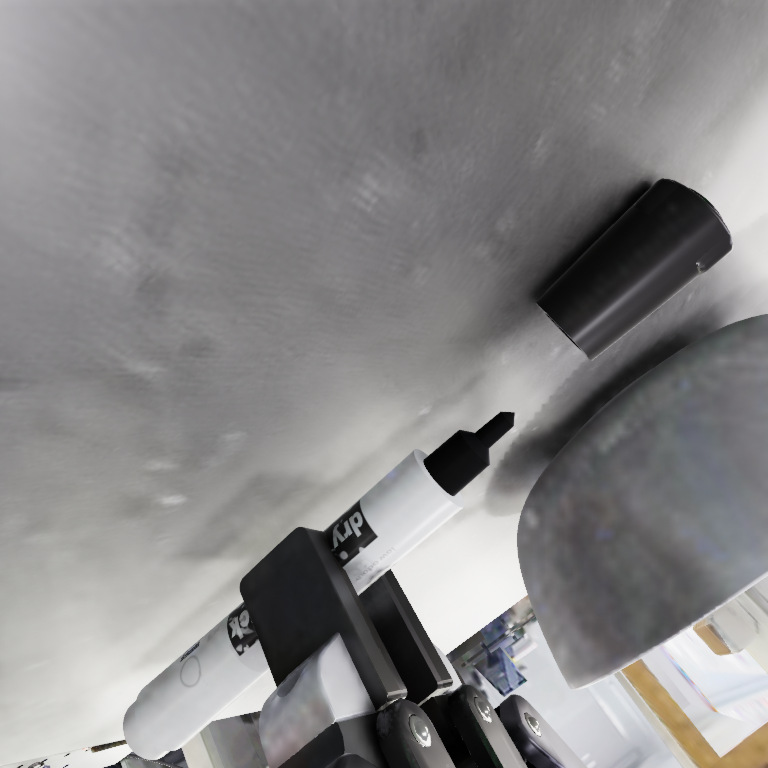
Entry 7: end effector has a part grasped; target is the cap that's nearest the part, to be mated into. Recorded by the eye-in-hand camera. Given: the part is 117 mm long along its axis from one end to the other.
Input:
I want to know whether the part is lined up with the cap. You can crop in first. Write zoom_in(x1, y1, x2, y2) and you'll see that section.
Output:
zoom_in(370, 240, 700, 570)
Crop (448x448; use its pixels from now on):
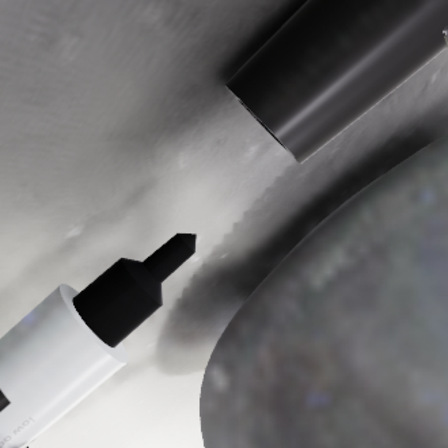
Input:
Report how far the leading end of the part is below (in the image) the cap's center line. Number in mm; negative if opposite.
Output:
5.7
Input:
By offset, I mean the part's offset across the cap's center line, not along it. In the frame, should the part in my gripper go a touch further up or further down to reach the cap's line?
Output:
up
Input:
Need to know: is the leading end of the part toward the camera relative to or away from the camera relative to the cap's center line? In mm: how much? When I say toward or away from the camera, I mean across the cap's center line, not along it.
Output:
Hard to tell from this view: probably between 7.0 mm toward and 17.0 mm away. I'd look again from closer, or from another side.
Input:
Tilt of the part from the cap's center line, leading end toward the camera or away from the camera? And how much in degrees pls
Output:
4° away
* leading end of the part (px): (196, 233)
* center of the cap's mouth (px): (262, 124)
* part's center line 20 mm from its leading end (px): (98, 318)
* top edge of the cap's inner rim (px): (236, 98)
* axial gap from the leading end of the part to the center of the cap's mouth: 18.0 mm
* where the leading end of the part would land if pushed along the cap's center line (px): (289, 152)
